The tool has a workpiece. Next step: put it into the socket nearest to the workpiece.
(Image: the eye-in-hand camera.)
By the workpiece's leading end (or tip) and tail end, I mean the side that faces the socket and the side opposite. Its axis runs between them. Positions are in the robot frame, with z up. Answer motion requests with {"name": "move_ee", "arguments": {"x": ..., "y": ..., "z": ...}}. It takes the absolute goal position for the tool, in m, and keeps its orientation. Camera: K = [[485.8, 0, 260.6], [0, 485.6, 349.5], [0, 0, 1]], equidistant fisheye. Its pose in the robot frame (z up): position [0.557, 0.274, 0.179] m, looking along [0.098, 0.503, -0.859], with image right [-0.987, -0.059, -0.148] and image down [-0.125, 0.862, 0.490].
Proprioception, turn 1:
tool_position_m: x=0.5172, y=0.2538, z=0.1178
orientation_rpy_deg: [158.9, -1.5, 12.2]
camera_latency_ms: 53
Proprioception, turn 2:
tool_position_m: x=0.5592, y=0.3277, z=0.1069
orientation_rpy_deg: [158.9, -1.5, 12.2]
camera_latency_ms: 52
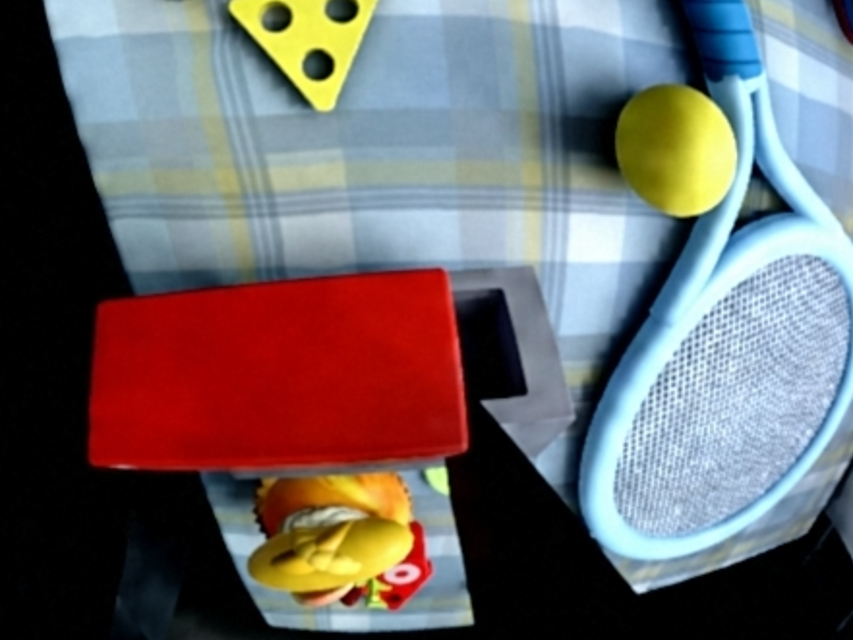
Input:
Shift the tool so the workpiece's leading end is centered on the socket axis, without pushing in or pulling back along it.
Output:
{"name": "move_ee", "arguments": {"x": 0.5366, "y": 0.3098, "z": 0.0878}}
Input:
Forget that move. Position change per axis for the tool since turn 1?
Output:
x=0.0420, y=0.0739, z=-0.0109
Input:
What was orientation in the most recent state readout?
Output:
[158.9, -1.5, 12.2]
